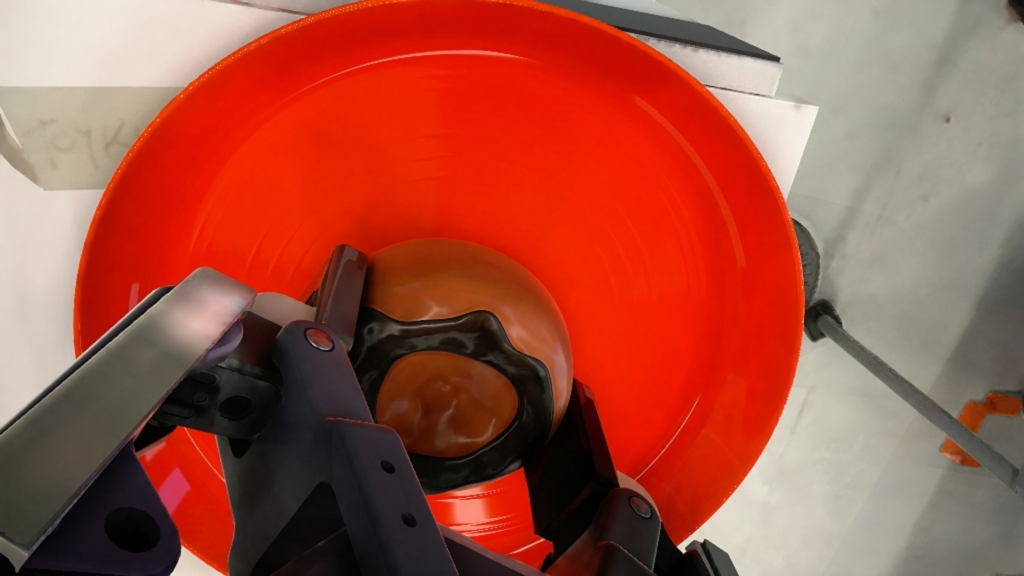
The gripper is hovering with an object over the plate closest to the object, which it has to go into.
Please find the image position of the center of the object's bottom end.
(439, 350)

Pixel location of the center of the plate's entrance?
(455, 372)

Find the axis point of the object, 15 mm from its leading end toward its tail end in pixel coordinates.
(443, 385)

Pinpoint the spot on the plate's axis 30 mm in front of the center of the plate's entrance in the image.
(464, 444)

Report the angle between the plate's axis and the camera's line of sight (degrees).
32

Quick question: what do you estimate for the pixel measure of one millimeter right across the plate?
3.9

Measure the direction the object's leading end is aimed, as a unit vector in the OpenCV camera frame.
[-0.13, -0.44, 0.89]

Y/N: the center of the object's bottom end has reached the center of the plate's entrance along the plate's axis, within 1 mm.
No

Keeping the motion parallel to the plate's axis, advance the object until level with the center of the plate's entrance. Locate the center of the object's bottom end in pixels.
(437, 335)

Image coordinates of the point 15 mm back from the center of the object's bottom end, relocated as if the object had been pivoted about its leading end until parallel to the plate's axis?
(442, 384)

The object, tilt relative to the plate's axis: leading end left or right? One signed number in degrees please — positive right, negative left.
0

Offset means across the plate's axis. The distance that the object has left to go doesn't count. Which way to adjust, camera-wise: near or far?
Far.

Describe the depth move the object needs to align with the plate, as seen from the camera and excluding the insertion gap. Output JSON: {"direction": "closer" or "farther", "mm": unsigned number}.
{"direction": "farther", "mm": 11}
